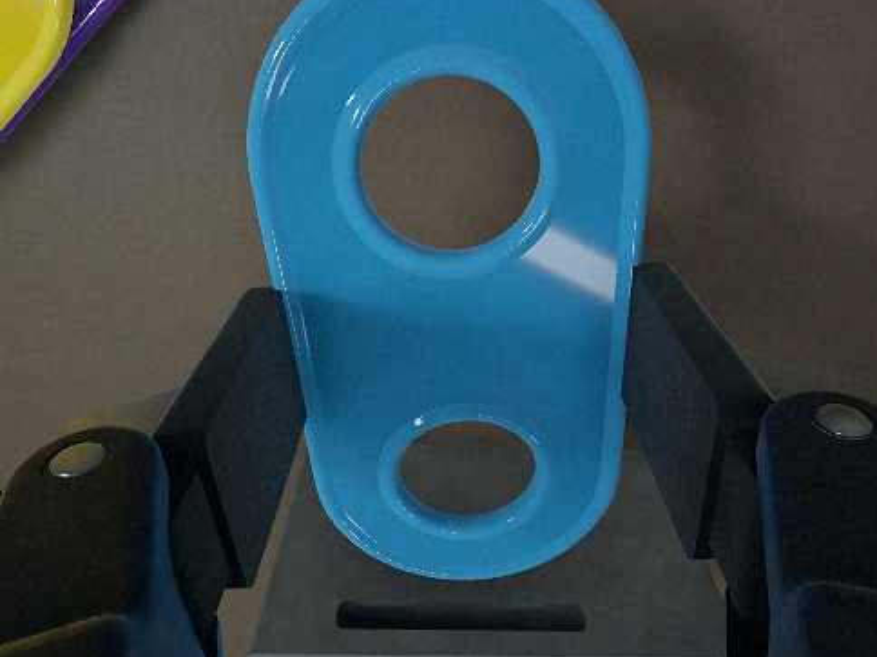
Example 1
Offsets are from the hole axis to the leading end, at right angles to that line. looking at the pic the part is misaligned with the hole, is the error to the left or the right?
to the right
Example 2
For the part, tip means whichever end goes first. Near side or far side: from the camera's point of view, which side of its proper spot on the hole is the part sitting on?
Far side
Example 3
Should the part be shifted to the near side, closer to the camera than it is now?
Yes
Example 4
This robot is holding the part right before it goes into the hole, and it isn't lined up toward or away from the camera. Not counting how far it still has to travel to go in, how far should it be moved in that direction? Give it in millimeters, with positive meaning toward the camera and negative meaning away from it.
+1 mm
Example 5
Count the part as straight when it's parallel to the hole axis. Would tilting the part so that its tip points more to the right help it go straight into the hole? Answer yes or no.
no
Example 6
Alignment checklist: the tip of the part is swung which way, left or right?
right
